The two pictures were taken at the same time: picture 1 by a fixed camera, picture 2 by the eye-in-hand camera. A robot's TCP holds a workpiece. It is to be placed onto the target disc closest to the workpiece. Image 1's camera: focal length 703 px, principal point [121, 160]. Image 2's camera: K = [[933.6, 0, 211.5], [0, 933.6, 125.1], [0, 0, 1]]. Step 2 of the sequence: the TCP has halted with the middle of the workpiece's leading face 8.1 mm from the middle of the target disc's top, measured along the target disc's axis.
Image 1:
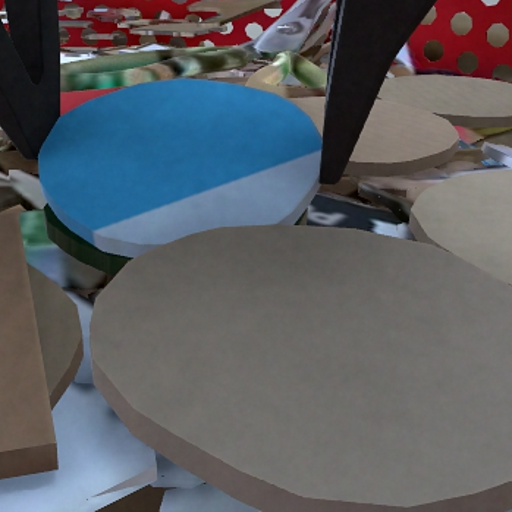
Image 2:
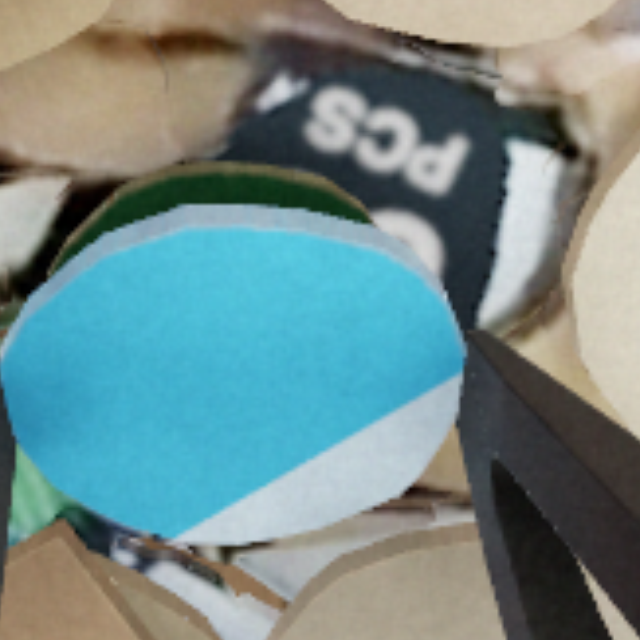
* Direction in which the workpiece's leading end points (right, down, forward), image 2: [-0.03, -0.52, 0.85]
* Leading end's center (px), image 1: [177, 162]

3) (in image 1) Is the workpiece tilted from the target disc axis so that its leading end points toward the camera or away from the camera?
Away
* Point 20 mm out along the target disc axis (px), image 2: [236, 441]
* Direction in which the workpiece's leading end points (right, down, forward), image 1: [0.10, 0.80, 0.59]
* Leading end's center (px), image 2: [233, 379]
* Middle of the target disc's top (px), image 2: [230, 353]
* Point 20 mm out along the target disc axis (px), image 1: [176, 106]
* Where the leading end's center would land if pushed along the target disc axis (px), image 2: [231, 348]
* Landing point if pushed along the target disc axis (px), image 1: [176, 199]
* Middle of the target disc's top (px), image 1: [175, 200]
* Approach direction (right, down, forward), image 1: [0.02, 0.94, 0.35]
